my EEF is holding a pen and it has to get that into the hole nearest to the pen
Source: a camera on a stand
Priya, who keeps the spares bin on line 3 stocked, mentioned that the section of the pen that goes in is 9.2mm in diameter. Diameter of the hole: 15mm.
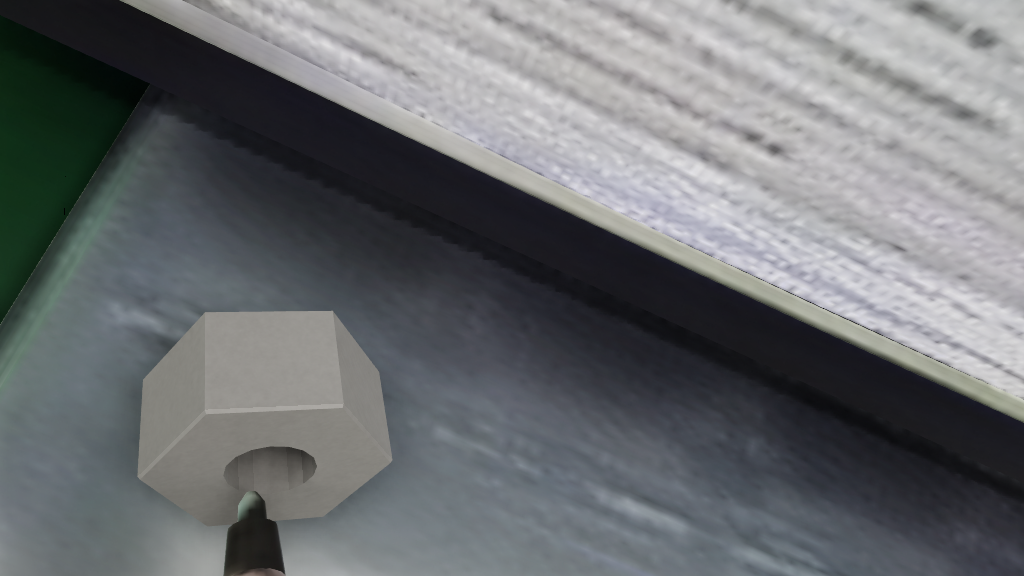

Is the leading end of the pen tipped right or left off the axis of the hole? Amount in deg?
0°
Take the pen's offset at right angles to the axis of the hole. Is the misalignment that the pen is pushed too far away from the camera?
Yes
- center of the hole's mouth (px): [270, 470]
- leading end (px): [251, 493]
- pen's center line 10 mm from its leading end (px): [253, 549]
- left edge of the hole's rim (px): [223, 475]
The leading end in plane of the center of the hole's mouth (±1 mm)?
no
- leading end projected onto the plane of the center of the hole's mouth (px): [251, 478]
